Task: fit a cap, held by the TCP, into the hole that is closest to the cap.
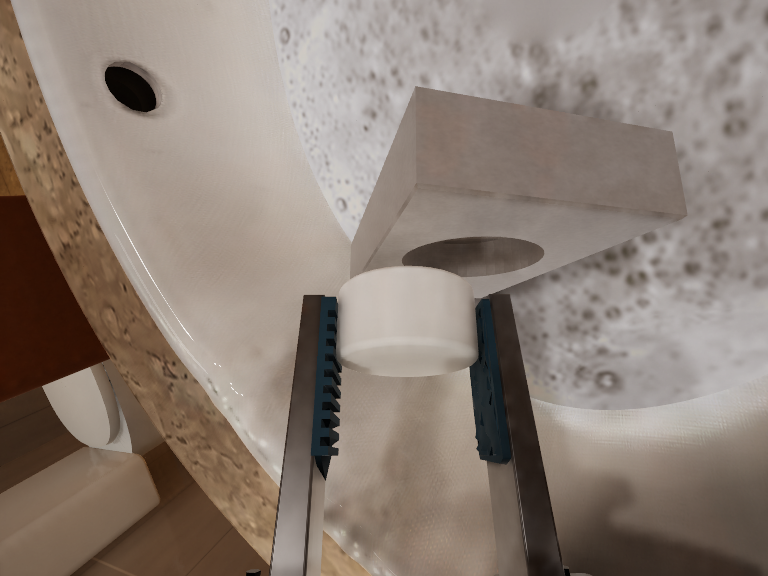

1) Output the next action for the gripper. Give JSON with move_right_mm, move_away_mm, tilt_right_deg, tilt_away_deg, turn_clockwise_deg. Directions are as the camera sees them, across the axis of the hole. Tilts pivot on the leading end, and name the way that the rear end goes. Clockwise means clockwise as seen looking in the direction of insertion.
{"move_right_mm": 19.9, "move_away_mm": 0.1, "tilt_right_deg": -2, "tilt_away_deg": 13, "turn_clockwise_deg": 0}
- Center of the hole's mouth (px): (470, 260)
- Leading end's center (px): (405, 296)
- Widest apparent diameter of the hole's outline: 143 px
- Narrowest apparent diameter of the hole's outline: 40 px
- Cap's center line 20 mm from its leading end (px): (406, 360)
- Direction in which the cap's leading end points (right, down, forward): [0.01, -0.90, 0.43]
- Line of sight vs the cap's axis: 66°
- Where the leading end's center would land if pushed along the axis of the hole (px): (405, 262)
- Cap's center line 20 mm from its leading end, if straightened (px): (405, 362)
